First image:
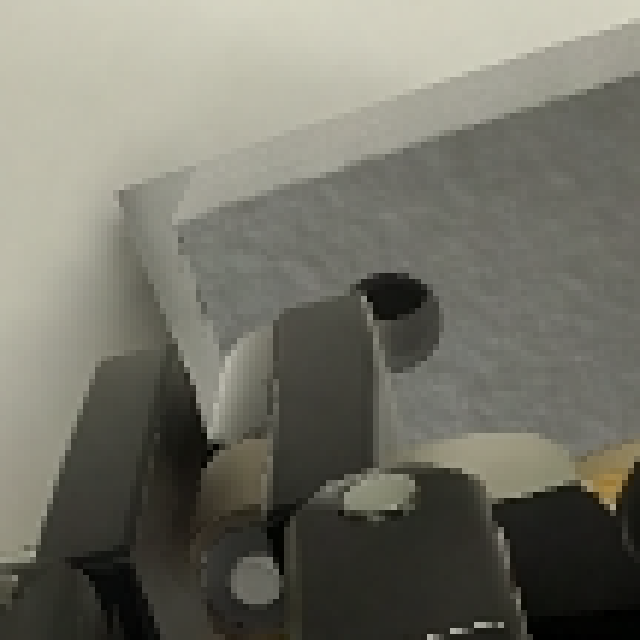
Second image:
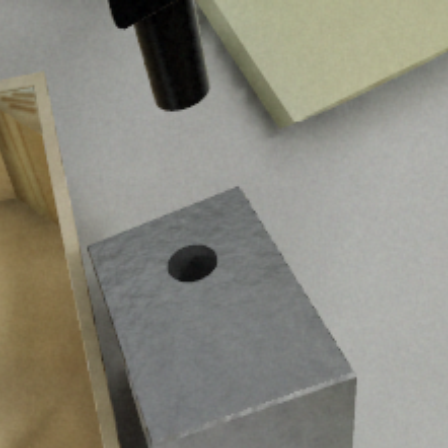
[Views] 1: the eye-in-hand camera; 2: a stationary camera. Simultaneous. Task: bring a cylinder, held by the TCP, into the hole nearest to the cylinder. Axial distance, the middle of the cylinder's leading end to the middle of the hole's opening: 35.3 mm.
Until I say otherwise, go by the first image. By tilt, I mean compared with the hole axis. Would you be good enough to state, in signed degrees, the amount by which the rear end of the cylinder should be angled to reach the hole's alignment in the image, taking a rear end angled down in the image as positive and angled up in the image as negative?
-2°
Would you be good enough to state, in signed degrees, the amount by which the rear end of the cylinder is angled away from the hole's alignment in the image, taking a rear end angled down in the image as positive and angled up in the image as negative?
+2°
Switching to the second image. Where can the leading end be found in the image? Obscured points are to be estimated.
(182, 93)
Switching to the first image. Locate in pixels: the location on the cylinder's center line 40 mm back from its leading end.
(259, 557)
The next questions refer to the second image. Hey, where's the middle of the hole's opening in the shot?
(192, 263)
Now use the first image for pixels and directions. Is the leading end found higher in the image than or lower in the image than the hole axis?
Higher
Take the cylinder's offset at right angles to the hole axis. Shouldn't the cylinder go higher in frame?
No
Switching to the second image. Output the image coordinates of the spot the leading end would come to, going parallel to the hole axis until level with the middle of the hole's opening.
(209, 228)
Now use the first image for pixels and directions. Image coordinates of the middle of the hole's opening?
(389, 323)
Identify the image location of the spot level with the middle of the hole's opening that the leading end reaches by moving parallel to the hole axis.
(294, 287)
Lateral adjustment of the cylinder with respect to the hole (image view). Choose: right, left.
Right
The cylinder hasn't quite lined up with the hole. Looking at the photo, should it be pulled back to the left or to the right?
It should be pulled back to the right.
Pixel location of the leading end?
(281, 380)
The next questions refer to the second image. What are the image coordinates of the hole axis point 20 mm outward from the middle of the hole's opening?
(175, 195)
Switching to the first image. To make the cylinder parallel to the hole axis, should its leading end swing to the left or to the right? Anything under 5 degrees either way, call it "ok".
ok
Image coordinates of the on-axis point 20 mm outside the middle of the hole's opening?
(392, 375)
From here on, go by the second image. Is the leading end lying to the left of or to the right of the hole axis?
Right
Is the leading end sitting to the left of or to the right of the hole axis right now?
Right
